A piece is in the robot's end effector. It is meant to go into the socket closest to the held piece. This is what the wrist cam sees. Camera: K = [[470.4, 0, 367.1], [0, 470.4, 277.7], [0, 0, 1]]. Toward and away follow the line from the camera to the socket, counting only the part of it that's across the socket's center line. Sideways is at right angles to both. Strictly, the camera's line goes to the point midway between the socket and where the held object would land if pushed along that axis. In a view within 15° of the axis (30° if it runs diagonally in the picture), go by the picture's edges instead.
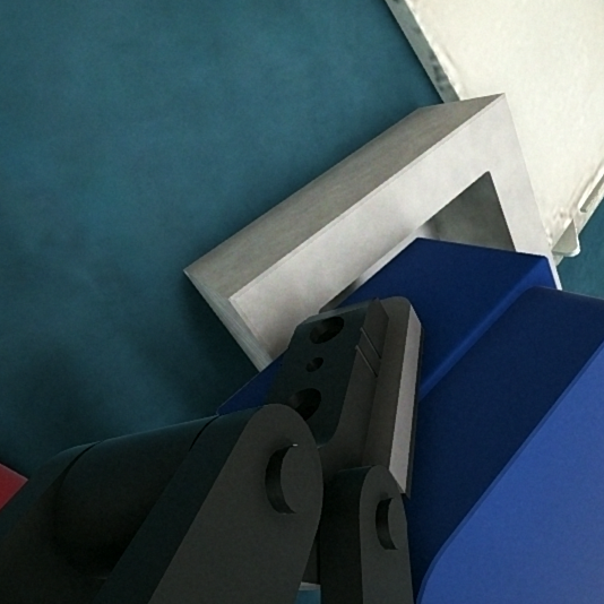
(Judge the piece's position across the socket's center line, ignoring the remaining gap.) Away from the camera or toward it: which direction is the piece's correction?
Away from the camera.
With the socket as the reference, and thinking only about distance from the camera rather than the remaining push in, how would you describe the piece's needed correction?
Further from the camera
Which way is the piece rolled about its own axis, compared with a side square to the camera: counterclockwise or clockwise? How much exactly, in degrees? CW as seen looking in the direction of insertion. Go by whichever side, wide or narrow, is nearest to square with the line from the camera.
clockwise, 19 degrees
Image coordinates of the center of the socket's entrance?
(453, 326)
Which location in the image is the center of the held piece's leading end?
(383, 403)
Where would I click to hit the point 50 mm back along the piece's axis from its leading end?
(552, 510)
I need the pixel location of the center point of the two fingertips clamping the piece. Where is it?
(431, 434)
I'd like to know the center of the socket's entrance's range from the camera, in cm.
13.9 cm
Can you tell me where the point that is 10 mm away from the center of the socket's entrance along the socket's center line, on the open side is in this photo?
(479, 335)
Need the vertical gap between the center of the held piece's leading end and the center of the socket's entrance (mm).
1.6 mm
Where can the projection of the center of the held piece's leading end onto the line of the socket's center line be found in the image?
(457, 327)
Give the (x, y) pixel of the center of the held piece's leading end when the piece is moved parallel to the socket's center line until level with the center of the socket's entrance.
(380, 401)
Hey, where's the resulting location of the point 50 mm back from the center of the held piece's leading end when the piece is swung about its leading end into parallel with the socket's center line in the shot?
(551, 513)
